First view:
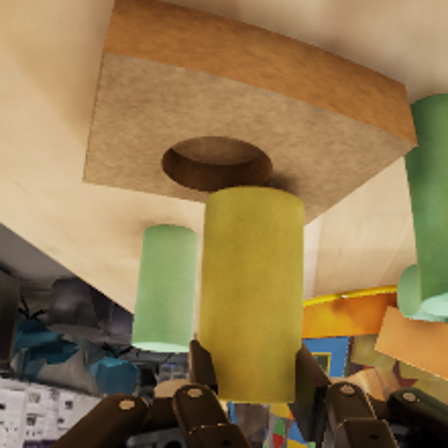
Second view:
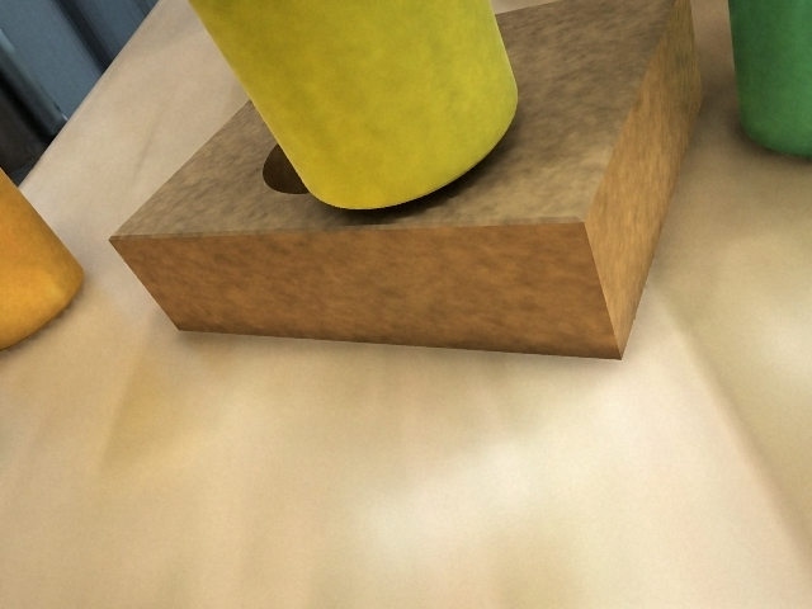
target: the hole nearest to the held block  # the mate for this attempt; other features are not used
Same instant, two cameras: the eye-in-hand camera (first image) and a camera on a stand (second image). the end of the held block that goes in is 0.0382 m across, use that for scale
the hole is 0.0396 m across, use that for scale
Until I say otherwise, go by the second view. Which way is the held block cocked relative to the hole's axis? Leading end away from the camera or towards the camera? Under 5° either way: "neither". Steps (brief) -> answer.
Leading end at (406, 131)
20 mm back along its center line: (356, 23)
If it were straight, that would be at (358, 15)
The difference has a component of 4.9 px towards the camera
At about 1.92 px/mm, that's 4.9 / 1.92 = 2.6 mm
Its tail end leans asin(2.6 / 20) = 7° that way, so its leading end points away from the camera
So: away

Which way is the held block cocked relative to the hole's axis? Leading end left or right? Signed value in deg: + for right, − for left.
2

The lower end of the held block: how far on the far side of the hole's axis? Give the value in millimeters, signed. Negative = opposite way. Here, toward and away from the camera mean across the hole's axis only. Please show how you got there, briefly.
The second view: leading end at (406, 131), hole at (354, 132)
The first view: leading end at (254, 203), hole at (217, 167)
Let g be the gap along the axis, d the offset away from the second view's camera, and s the offset to the right in the second view
s ≈ 8.5 mm
In the second view it looks -3.4 mm out along the axis: 0.92 g + 0.38 d - 0.01 s = -3.4
In the first view it looks 12.7 mm out along the axis: 0.86 g - 0.49 d - 0.18 s = 12.7
Solving: g = 4.9 mm, d = -20.5 mm
So: -20.5

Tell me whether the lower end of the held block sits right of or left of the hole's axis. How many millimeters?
8.5 mm right
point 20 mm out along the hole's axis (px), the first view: (214, 217)
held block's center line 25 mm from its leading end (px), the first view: (252, 266)
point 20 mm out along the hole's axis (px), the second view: (309, 34)
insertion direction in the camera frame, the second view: [0.36, 0.72, 0.59]
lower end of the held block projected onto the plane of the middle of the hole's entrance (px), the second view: (417, 156)
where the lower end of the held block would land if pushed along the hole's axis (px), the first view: (254, 191)
